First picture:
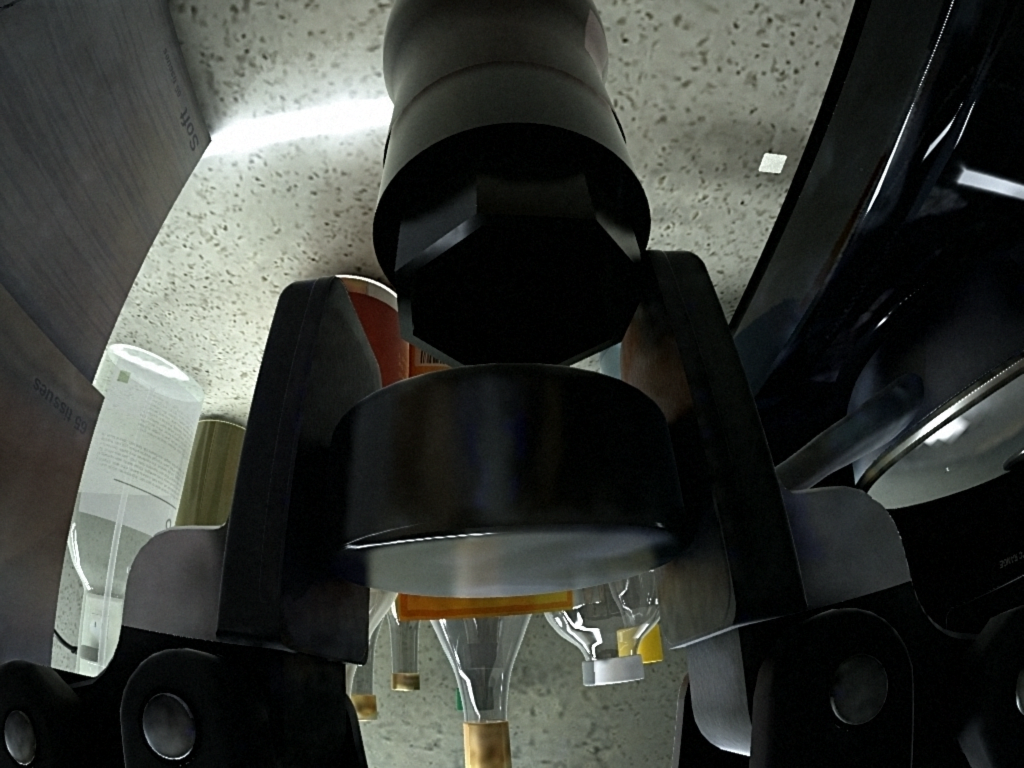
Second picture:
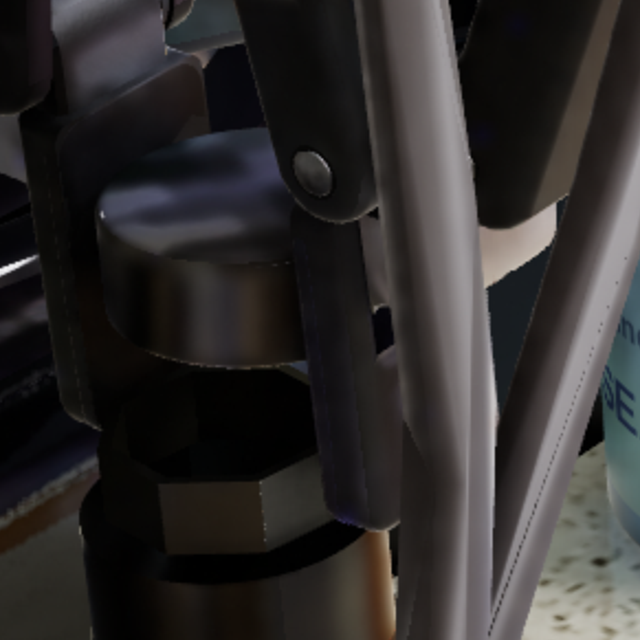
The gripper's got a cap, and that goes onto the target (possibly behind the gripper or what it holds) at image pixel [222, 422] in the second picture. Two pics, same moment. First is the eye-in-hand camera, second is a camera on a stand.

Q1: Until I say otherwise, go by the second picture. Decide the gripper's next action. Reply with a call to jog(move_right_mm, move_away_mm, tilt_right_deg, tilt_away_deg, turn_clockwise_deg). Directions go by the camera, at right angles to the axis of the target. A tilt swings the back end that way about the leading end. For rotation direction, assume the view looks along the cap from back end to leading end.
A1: jog(-5.4, -1.2, -1, -1, 0)
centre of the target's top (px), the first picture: (519, 309)
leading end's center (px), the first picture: (500, 449)
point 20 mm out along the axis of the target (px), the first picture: (535, 493)
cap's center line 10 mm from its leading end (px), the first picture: (505, 549)
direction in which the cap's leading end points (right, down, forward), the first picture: [-0.06, -0.86, 0.51]
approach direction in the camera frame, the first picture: [-0.06, -0.85, 0.52]
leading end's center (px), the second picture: (261, 298)
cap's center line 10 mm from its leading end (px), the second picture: (253, 211)
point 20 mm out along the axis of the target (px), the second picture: (204, 253)
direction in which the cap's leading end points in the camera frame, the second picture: [0.05, 0.88, 0.47]
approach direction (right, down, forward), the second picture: [0.06, 0.88, 0.48]
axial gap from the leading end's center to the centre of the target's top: 14 mm
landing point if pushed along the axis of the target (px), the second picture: (272, 411)
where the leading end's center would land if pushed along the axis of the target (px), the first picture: (494, 337)
